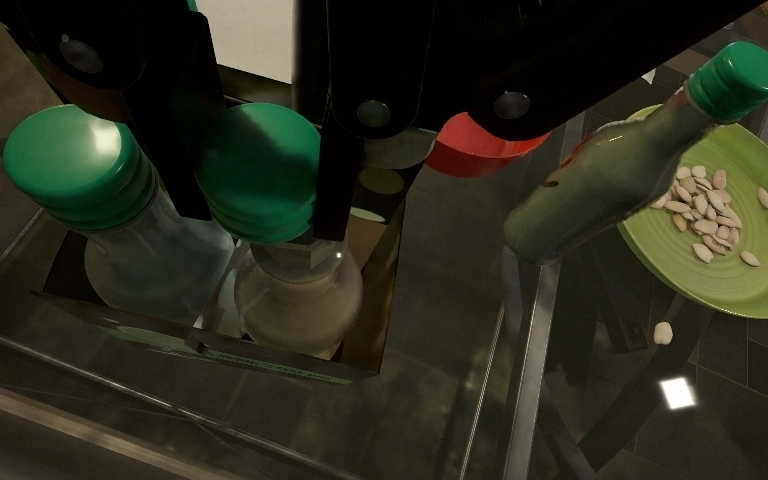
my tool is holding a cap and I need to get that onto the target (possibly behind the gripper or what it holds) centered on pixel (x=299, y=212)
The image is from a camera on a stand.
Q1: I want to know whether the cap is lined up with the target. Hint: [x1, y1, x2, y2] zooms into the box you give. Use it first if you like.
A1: [150, 50, 440, 340]
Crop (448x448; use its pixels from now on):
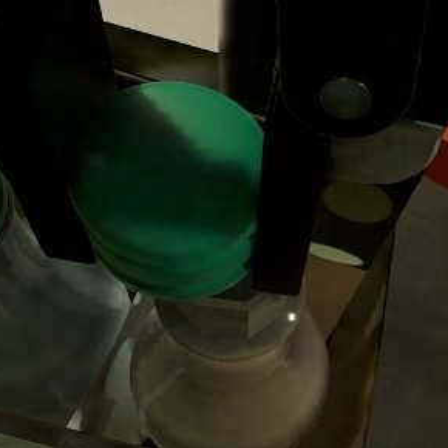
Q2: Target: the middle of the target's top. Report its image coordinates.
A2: (231, 250)
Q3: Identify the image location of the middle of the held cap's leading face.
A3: (182, 221)
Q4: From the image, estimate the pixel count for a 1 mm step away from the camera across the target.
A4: 5.9
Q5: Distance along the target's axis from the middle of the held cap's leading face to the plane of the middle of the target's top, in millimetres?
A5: 4 mm
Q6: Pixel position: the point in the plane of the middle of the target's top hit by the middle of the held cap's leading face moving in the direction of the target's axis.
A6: (184, 233)
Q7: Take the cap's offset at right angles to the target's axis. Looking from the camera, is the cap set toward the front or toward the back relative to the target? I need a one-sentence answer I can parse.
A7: It is set toward the back.
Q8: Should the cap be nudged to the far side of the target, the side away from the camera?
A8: No
